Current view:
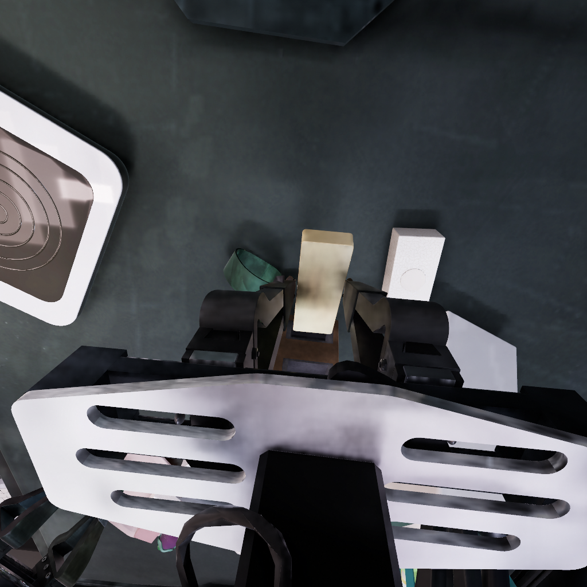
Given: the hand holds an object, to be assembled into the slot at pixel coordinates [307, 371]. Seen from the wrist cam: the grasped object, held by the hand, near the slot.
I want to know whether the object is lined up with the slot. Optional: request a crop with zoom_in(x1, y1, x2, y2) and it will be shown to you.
zoom_in(190, 190, 430, 430)
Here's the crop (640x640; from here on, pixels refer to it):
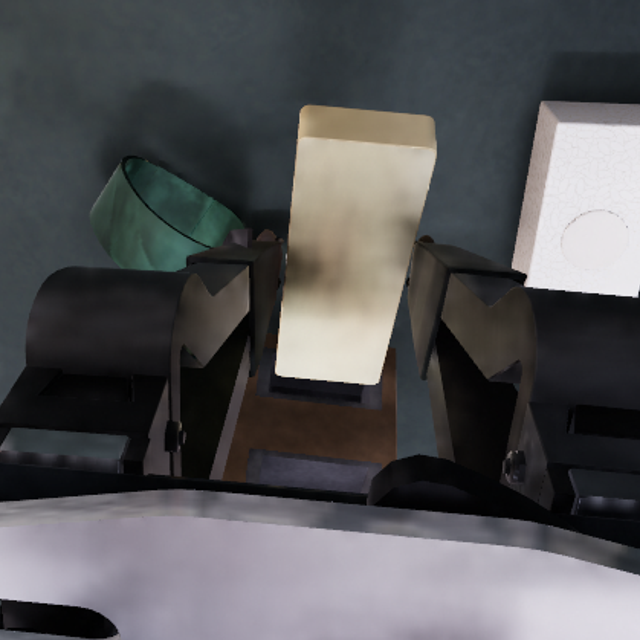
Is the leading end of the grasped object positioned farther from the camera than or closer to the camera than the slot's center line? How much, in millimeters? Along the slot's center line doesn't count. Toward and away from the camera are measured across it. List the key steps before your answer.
Leading end at (327, 364), slot at (314, 484)
Gap along the axis ≈ 37.9 mm
Pushed straight in, it lands at (310, 442)
Its miss has a component of 39.8 px farther from the camera
Scale that way ≈ 3.21 px/mm
Offset = 39.8 / 3.21 = 12.4 mm
So: Farther, 12.4 mm
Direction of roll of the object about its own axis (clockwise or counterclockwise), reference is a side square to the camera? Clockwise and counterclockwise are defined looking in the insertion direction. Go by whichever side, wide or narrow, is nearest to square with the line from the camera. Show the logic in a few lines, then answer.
Across its leading end, its midline runs from (276, 359) to (377, 369)
Square to the camera, that would run from (277, 355) to (377, 373)
So it's rolled about 6° counterclockwise
So: Counterclockwise
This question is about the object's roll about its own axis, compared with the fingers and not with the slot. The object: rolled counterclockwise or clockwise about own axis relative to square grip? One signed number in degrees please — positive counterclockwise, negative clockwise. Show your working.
Across its leading end, its midline runs from (276, 359) to (377, 369)
Square in the fingers, that would run from (276, 359) to (377, 370)
So it's rolled about 1° counterclockwise
So: 1
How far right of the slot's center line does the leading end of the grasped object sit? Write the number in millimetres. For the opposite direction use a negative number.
-3.6
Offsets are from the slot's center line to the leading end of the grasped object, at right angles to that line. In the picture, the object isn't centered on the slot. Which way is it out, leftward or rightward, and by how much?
Leftward, 3.6 mm
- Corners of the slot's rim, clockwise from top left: (261, 455), (369, 467), (368, 515), (256, 502)
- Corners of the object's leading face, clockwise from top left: (278, 344), (377, 353), (377, 385), (275, 376)
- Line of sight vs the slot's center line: 28°
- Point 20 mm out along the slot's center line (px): (323, 447)
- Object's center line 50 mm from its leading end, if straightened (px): (357, 223)
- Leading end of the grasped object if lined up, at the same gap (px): (332, 409)
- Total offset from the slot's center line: 12.9 mm
